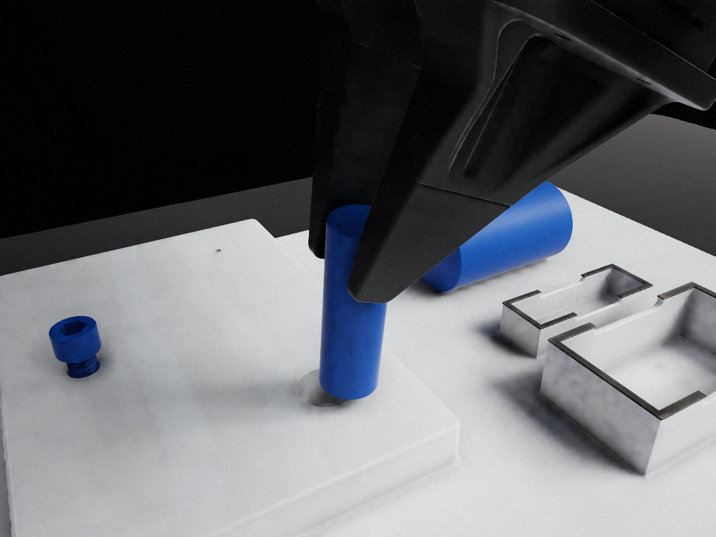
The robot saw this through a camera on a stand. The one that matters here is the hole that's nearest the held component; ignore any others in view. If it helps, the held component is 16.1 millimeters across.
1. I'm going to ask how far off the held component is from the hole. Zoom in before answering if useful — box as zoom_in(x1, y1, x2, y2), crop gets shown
zoom_in(200, 140, 550, 490)
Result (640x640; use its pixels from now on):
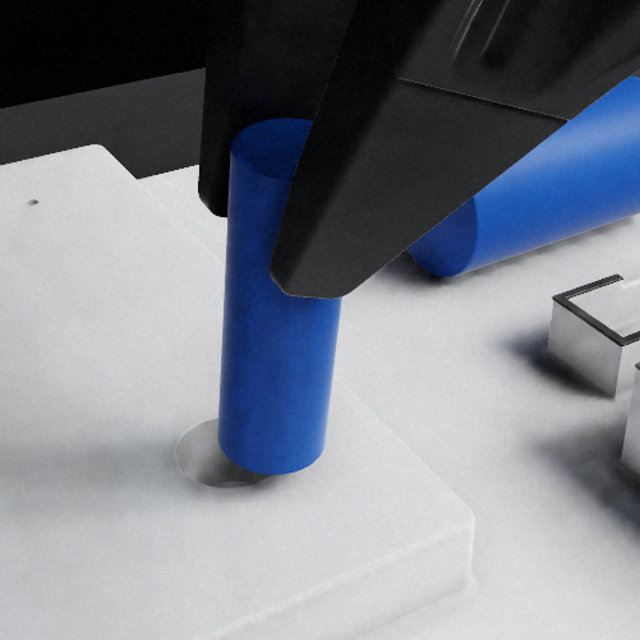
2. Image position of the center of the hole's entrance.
x=230, y=449
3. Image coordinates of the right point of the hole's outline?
x=285, y=447
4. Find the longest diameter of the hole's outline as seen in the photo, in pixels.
109 px
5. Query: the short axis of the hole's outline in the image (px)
70 px
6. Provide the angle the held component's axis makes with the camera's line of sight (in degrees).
47°
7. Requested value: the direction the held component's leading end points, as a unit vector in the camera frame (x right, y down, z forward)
[-0.07, 0.84, 0.54]
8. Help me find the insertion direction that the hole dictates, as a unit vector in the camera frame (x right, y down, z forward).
[0.01, 0.87, 0.49]
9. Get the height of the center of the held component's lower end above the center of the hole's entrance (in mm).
5.4 mm
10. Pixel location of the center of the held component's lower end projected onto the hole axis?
x=229, y=422
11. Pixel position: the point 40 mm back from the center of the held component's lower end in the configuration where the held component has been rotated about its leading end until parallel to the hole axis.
x=265, y=200
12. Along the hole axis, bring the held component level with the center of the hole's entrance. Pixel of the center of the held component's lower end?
x=272, y=466
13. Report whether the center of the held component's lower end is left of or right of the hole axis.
right
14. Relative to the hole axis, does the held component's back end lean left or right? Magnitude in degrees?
right, 4°
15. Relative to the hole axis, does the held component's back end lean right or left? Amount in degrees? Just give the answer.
right, 4°
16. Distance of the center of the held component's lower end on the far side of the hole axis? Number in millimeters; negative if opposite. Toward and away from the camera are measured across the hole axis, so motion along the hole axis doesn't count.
-4.4
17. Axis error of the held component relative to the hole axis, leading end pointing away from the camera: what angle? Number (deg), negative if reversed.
4
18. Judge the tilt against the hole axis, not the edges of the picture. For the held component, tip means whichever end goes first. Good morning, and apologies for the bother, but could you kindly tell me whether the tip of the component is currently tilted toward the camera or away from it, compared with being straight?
Away
